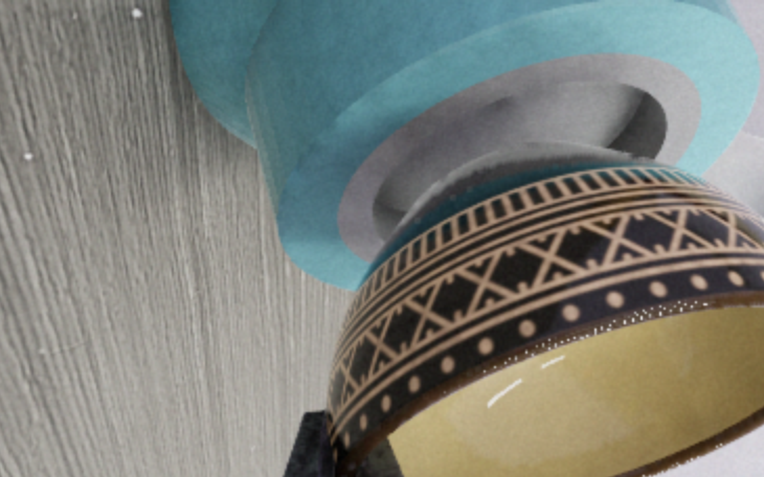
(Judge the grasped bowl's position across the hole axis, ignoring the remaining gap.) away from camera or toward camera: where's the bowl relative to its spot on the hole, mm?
toward camera, 20.2 mm

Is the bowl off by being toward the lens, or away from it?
Toward the lens, 20.2 mm.

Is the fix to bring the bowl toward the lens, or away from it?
Away from the lens, 20.2 mm.

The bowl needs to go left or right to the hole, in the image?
Right

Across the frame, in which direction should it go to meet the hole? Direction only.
right

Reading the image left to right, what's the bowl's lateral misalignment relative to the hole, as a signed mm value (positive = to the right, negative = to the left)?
-5.8 mm

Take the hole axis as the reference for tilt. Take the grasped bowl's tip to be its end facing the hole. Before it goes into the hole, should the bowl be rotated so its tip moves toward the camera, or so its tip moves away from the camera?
It should be rotated so its tip moves toward the camera.

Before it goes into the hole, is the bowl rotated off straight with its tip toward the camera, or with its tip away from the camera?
It's rotated with its tip away from the camera.
